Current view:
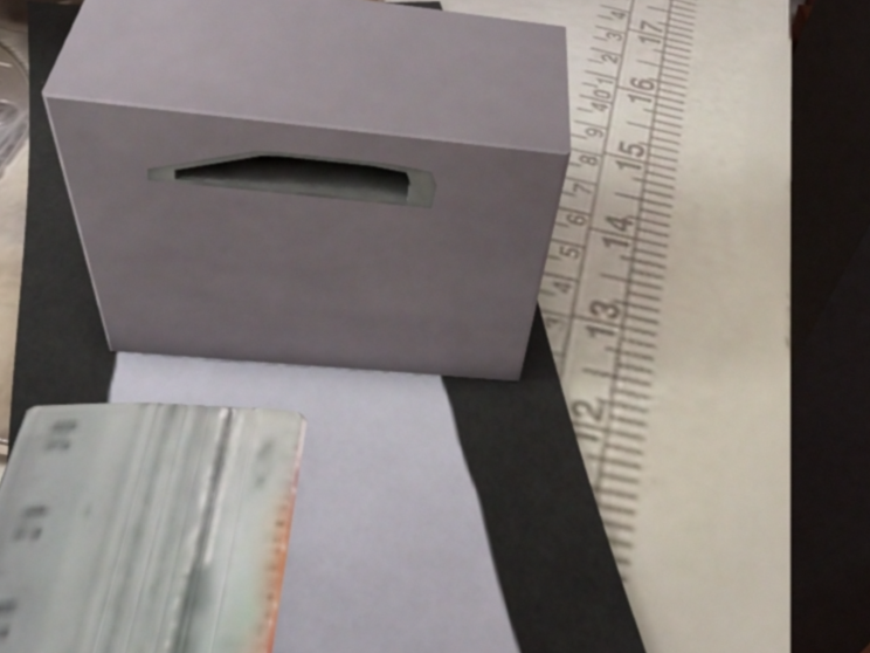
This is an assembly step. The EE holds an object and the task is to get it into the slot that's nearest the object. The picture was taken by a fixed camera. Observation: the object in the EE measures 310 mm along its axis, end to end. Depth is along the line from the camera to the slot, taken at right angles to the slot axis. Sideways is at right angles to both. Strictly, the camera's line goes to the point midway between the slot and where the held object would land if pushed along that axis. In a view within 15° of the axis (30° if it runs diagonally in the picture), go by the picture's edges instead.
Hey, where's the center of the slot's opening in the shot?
[293, 174]
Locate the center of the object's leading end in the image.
[170, 407]
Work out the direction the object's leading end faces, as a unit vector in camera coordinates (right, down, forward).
[-0.05, -0.76, 0.65]
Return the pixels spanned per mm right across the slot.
7.1
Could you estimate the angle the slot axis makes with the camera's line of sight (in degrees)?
44.8
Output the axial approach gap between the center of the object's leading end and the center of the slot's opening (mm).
47.9
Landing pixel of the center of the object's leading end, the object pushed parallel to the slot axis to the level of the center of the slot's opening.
[246, 120]
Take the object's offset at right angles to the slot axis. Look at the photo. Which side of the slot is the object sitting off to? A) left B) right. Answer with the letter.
A
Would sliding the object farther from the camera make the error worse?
No
